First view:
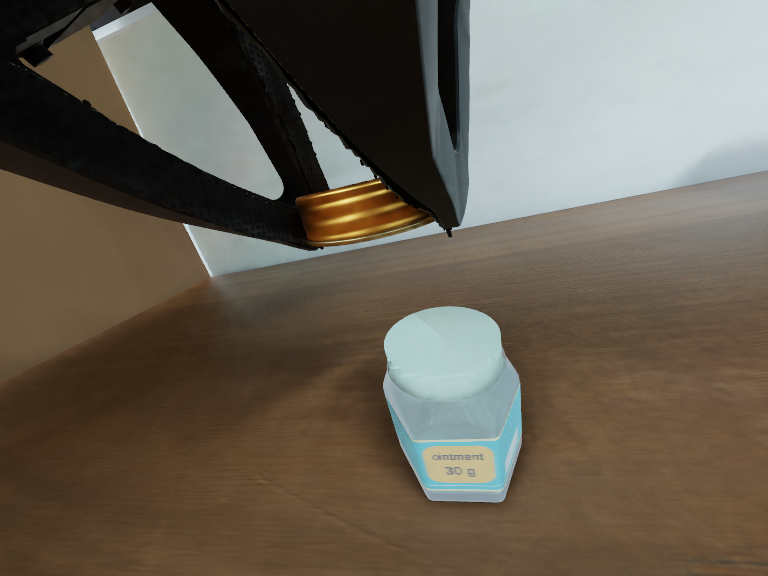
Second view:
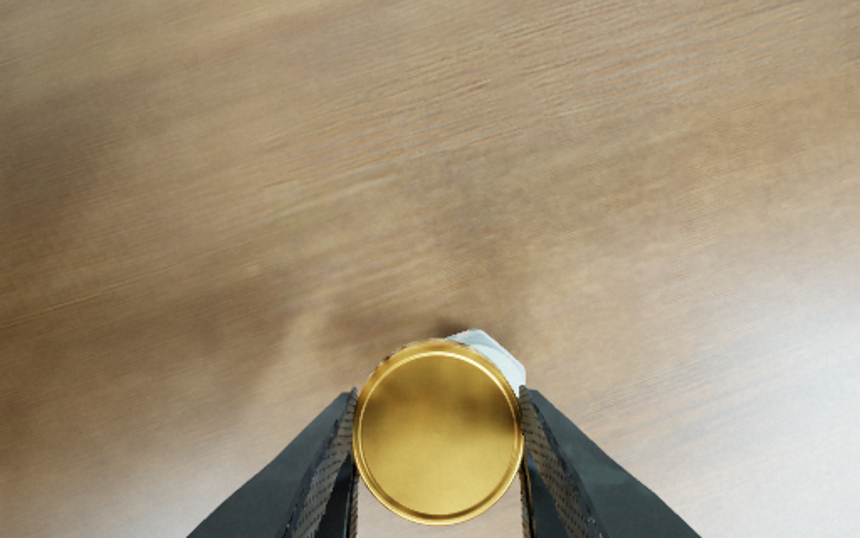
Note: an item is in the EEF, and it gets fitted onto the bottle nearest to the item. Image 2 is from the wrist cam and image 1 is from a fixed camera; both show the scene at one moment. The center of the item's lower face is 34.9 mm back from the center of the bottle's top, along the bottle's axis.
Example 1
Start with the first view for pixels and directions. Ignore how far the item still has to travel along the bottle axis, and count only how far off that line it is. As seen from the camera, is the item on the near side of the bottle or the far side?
far
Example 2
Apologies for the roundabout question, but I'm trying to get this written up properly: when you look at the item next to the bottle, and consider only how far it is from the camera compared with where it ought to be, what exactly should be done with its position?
Move it closer to the camera
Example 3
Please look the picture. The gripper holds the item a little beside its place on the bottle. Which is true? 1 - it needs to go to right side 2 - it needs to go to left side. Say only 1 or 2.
1
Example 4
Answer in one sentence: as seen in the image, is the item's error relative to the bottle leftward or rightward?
Its error is leftward.
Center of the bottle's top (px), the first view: (439, 334)
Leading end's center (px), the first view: (377, 224)
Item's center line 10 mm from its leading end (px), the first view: (369, 186)
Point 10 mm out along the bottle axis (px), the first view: (433, 305)
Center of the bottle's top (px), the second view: (475, 396)
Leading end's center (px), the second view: (437, 419)
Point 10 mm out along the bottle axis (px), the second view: (478, 403)
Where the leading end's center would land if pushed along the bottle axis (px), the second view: (437, 393)
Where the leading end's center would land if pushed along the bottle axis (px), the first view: (402, 329)
